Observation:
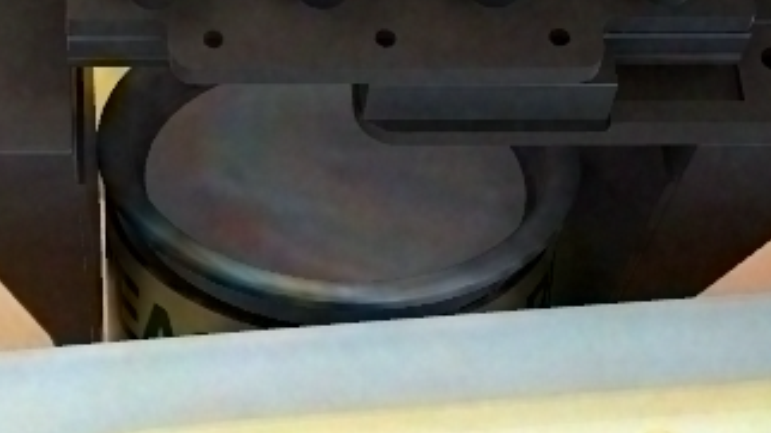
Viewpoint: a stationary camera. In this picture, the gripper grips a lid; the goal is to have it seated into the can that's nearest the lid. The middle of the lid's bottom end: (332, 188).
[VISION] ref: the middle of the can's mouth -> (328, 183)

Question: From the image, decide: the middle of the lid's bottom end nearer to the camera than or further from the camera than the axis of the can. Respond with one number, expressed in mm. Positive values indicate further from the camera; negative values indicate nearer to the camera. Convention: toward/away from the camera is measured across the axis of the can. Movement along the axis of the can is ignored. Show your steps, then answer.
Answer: Bottom at (332, 188), can at (328, 183)
Gap along the axis ≈ 2.5 mm
Pushed straight in, it lands at (332, 201)
Its miss has a component of 18.7 px nearer to the camera
Scale that way ≈ 4.46 px/mm
Offset = 18.7 / 4.46 = 4.2 mm
Final answer: -4.2
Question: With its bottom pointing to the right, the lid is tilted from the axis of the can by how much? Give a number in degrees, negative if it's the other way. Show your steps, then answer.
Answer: Bottom at (332, 188)
10 mm back along its center line: (336, 133)
If it were straight, that would be at (335, 133)
The difference has a component of 1.3 px to the right
At about 7.25 px/mm, that's 1.3 / 7.25 = 0.2 mm
Its top leans asin(0.2 / 10) = 1° that way, so its bottom points to the left
Final answer: -1
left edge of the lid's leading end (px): (126, 175)
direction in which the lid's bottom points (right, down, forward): [0.05, 0.81, 0.58]
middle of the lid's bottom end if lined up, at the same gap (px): (329, 169)
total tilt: 1°
